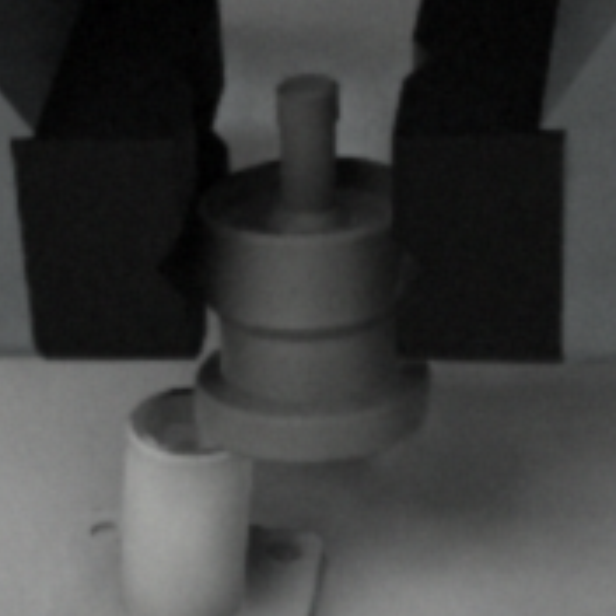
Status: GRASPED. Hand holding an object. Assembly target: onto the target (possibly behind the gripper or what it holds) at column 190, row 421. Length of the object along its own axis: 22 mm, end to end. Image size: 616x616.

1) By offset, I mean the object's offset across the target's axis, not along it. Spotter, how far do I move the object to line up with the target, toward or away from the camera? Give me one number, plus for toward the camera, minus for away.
-4.3 mm
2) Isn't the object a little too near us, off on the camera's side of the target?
Yes
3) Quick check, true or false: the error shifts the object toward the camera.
True
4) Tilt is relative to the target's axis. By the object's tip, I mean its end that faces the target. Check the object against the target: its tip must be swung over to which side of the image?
Left
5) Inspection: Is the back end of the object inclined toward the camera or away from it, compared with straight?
The back end is inclined 10° away from the camera.
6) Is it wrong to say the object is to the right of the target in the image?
No
